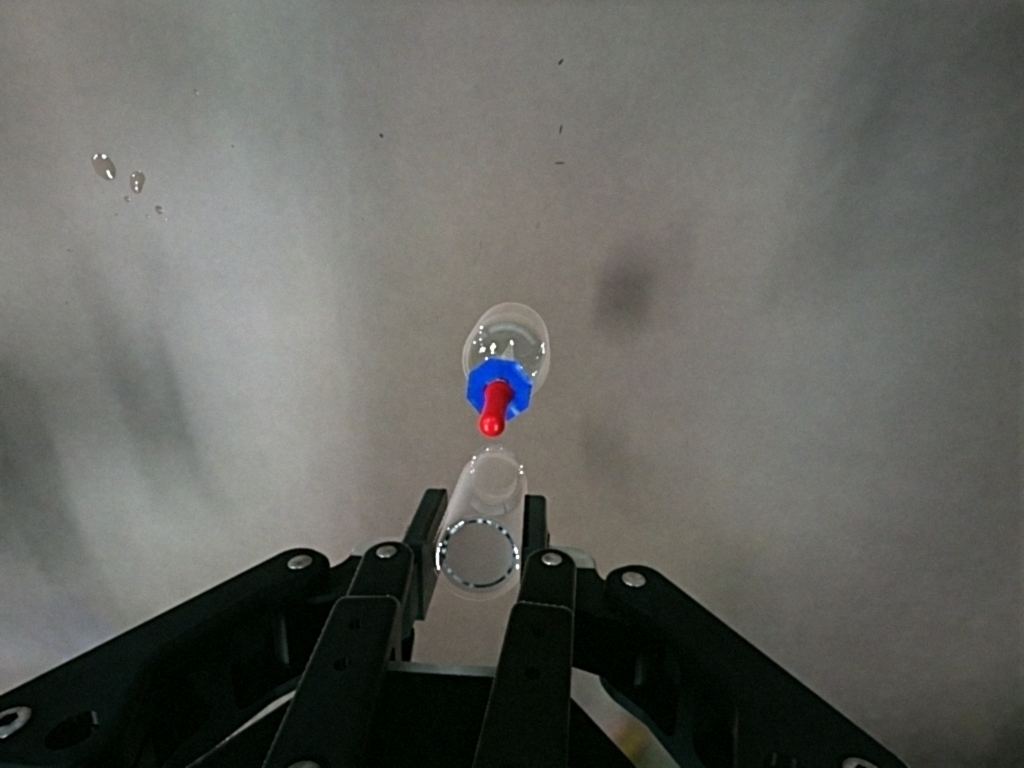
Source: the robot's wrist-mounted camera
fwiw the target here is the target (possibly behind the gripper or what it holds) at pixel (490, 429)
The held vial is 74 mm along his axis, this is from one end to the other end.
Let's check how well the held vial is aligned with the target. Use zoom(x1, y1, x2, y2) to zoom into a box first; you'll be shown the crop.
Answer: zoom(410, 380, 560, 530)
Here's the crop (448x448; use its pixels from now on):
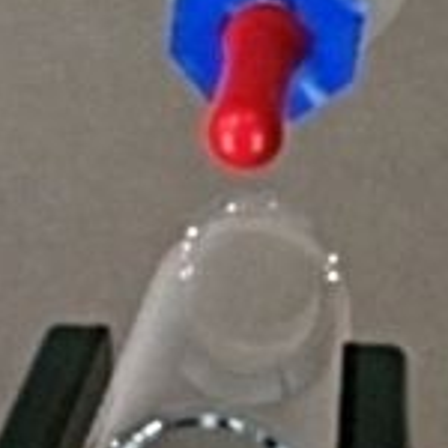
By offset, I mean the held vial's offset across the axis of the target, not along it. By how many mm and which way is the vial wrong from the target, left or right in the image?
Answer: 6.1 mm right
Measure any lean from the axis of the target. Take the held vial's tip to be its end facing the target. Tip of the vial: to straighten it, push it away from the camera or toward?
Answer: Toward
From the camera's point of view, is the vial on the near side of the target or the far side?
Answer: The far side.
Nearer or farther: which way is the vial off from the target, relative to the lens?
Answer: Farther
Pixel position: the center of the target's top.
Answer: [241, 148]
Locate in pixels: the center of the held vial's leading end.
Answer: [258, 266]
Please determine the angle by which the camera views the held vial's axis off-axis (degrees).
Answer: 20.4
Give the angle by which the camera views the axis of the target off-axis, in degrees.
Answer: 28.9
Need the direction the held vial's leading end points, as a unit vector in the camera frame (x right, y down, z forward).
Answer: [0.04, -0.17, 0.98]
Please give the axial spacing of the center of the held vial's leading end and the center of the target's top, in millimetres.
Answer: 26.7
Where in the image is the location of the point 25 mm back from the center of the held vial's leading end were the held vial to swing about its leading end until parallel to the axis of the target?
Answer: [238, 373]
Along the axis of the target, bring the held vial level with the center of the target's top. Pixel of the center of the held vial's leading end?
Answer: [274, 175]
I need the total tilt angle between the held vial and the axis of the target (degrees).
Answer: 13.0
